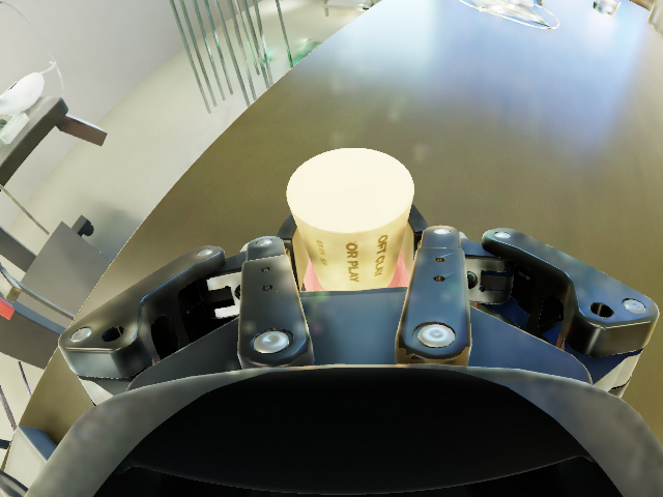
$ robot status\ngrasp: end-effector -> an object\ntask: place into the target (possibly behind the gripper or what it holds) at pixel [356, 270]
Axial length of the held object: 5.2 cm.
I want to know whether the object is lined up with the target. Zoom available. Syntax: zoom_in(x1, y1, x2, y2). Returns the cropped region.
zoom_in(240, 150, 480, 390)
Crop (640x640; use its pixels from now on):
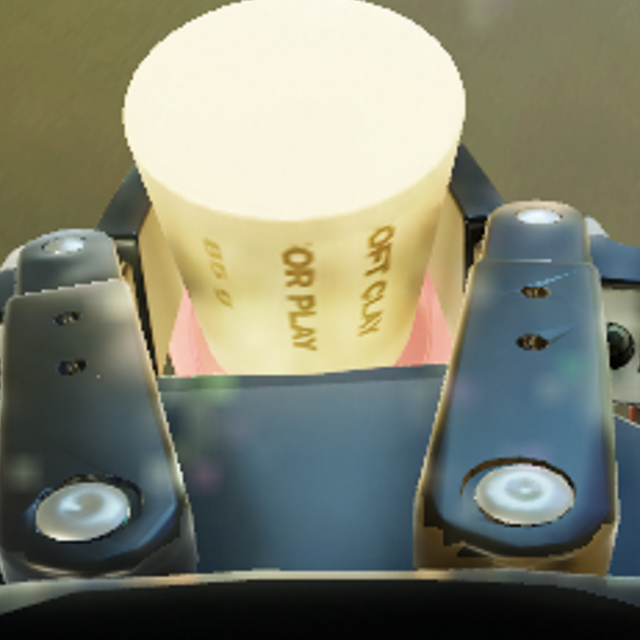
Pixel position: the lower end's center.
[307, 313]
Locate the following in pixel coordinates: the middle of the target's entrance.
[310, 320]
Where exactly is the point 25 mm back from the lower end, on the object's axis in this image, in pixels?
[301, 221]
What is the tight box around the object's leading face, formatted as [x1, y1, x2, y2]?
[203, 232, 412, 405]
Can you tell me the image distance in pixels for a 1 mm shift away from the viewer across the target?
4.8
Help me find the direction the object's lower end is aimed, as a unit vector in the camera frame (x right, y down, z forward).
[0.09, 0.62, 0.78]
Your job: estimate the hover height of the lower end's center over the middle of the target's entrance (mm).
8.0 mm
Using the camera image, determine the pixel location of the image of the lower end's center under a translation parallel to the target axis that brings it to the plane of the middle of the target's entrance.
[308, 332]
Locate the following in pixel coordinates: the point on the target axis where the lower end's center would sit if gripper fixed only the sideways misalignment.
[309, 300]
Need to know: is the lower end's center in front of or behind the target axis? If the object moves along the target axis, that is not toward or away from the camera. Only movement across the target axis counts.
in front
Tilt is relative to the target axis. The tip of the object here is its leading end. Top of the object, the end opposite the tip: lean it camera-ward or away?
Camera-ward
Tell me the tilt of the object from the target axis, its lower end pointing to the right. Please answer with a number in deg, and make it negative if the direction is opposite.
0
